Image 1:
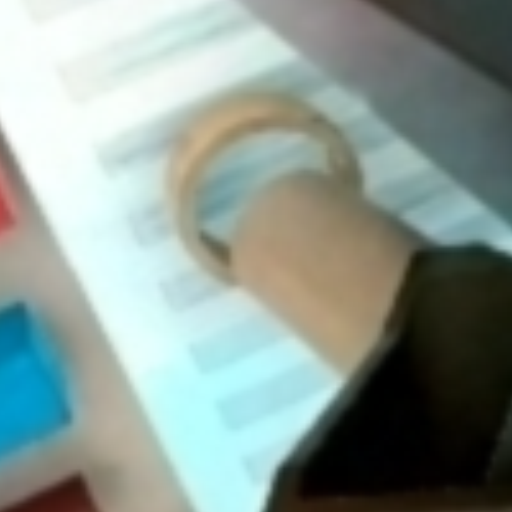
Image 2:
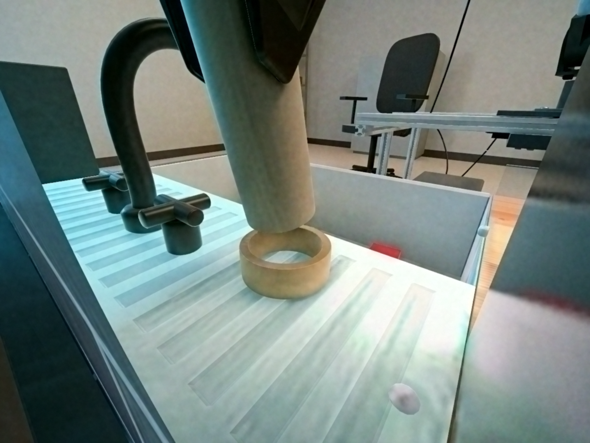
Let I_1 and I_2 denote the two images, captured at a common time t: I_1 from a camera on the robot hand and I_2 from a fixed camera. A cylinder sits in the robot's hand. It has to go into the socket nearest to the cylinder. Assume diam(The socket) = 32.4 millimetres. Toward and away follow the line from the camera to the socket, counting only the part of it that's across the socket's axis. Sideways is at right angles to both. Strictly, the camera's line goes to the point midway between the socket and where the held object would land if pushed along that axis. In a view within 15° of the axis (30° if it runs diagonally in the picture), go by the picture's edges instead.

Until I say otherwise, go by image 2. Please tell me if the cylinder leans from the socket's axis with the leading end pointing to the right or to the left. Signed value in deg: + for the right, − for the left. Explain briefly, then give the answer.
Leading end at (281, 213)
50 mm back along its center line: (253, 78)
If it were straight, that would be at (279, 76)
The difference has a component of 25.6 px to the left
At about 3.08 px/mm, that's 25.6 / 3.08 = 8.3 mm
Its rear end leans asin(8.3 / 50) = 10° that way, so its leading end points to the right
=> 10
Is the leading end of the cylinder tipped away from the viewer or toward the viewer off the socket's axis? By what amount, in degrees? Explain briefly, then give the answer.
If it were straight, the cylinder would be seen about 67° from end-on
It's seen about 60° from end-on
Its rear end leans 67 - 60 = 7° toward the viewer, so its leading end points away from the viewer
=> away, 7°
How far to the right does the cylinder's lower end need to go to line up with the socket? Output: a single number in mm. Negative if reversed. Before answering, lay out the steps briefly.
Leading end at (281, 213), socket at (285, 242)
Gap along the axis ≈ 13.8 mm
Pushed straight in, it lands at (281, 241)
Its miss has a component of 4.2 px to the left
Scale that way ≈ 2.25 px/mm
Offset = 4.2 / 2.25 = 1.9 mm
=> 1.9
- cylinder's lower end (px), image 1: (296, 238)
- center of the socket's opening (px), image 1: (273, 205)
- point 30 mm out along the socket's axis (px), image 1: (311, 268)
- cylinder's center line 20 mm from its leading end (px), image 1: (345, 275)
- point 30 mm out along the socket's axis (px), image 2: (285, 175)
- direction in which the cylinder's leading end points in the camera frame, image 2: [0.15, 0.83, 0.54]
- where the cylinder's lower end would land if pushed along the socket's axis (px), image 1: (279, 210)
